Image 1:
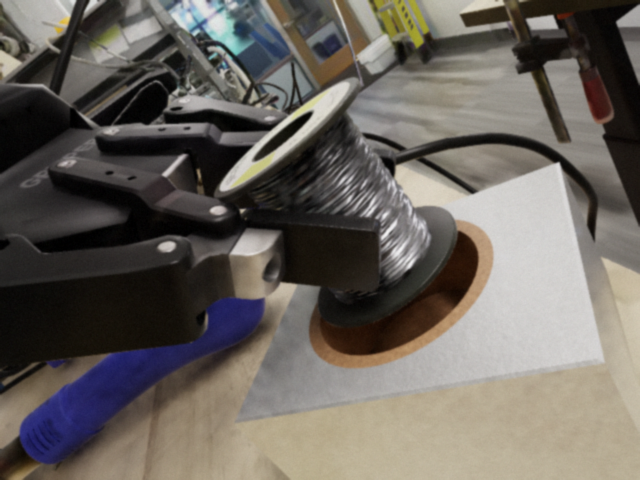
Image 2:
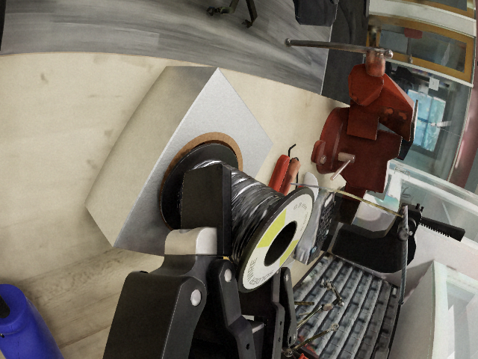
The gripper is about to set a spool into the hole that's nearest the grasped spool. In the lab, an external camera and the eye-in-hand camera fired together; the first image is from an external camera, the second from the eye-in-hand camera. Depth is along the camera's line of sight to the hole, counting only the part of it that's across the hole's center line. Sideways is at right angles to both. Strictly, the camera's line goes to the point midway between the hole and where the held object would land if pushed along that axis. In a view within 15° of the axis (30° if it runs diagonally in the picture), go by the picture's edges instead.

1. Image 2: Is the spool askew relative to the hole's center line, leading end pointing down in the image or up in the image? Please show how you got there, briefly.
Leading end at (202, 189)
50 mm back along its center line: (273, 238)
If it were straight, that would be at (277, 230)
The difference has a component of 8.7 px down in the image
At about 2.21 px/mm, that's 8.7 / 2.21 = 3.9 mm
Its tail end leans asin(3.9 / 50) = 4° that way, so its leading end points up in the image
Answer: up

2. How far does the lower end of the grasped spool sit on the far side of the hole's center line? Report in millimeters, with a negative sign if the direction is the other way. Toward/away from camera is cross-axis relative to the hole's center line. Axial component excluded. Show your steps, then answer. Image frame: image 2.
Image 2: leading end at (202, 189), hole at (206, 187)
Image 1: leading end at (384, 264), hole at (393, 285)
Let g be the gap along the axis, d the offset away from image 2's camera, and s the offset downward in image 2
s ≈ 2.4 mm
In image 2 it looks -1.5 mm out along the axis: 0.77 g + 0.64 d - 0.01 s = -1.5
In image 1 it looks 7.5 mm out along the axis: 0.85 g - 0.46 d + 0.26 s = 7.5
Solving: g = 4.1 mm, d = -7.3 mm
Answer: -7.3
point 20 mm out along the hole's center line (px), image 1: (362, 240)
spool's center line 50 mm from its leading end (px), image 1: (292, 150)
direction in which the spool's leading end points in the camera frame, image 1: [0.61, 0.71, 0.35]
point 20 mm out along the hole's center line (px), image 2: (231, 200)
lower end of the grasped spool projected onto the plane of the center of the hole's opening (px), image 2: (197, 186)
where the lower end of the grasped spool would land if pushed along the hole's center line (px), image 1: (390, 273)

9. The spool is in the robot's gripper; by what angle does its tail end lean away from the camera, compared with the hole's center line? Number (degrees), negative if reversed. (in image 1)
+2

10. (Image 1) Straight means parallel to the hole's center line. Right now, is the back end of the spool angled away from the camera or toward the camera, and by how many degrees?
Away from the camera, 2 degrees
